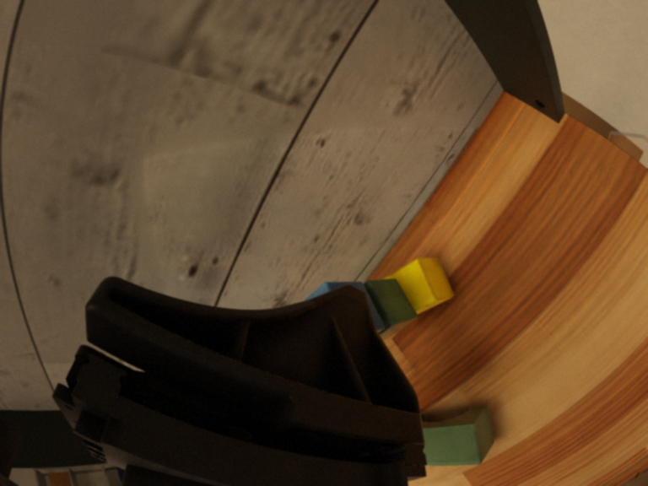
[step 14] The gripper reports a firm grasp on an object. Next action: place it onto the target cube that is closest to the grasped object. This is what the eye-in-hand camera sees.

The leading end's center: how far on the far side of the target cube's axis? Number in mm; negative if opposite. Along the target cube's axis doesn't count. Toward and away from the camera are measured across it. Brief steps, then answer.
Leading end at (356, 316), target cube at (362, 315)
Gap along the axis ≈ 3.7 mm
Pushed straight on, it lands at (360, 315)
Its miss has a component of 2.2 px to the far side
Scale that way ≈ 1.37 px/mm
Offset = 2.2 / 1.37 = 1.6 mm
Answer: 1.6
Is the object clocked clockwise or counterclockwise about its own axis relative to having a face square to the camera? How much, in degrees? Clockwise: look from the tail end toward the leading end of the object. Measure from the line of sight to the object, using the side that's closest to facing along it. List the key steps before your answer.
Across its leading end, its midline runs from (345, 294) to (367, 339)
Square to the camera, that would run from (352, 290) to (360, 342)
So it's rolled about 22° counterclockwise
Answer: counterclockwise, 22°
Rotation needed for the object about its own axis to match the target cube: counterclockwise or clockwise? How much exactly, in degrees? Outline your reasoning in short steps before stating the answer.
Across its leading end, its midline runs from (345, 294) to (367, 339)
Matched to the target cube, that would run from (345, 294) to (368, 339)
So it's rolled about 2° clockwise
Answer: counterclockwise, 2°
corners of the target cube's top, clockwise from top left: (336, 306), (367, 279), (393, 325), (358, 349)
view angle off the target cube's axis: 40°
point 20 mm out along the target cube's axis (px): (338, 320)
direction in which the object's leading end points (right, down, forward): [0.71, 0.09, 0.70]
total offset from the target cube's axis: 1.6 mm
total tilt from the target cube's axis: 2°
